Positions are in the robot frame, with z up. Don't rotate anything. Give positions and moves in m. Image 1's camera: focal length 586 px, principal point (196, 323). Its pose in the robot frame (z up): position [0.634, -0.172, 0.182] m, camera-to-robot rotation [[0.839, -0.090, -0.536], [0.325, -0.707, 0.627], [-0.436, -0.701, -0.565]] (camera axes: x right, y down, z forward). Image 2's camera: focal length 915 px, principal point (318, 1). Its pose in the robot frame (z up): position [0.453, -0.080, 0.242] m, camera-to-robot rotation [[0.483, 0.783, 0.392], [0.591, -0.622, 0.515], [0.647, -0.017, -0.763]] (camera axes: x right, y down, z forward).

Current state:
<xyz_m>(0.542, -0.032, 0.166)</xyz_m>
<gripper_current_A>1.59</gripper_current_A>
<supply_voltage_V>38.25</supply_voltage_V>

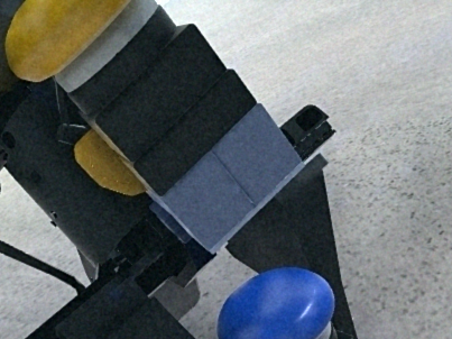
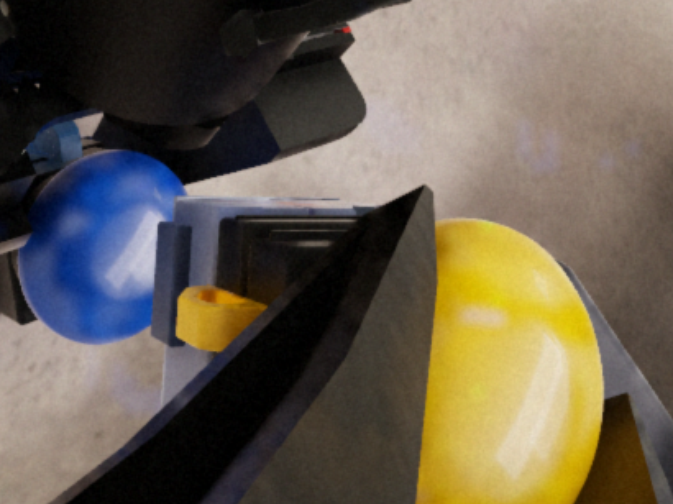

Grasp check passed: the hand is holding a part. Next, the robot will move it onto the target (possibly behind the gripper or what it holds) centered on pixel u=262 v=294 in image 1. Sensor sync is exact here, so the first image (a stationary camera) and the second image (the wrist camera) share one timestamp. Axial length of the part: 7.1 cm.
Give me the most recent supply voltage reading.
38.25 V
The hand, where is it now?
(0.542, -0.032, 0.166)
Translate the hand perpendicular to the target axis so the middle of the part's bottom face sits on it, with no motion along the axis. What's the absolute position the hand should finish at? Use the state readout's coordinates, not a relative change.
(0.538, -0.033, 0.166)
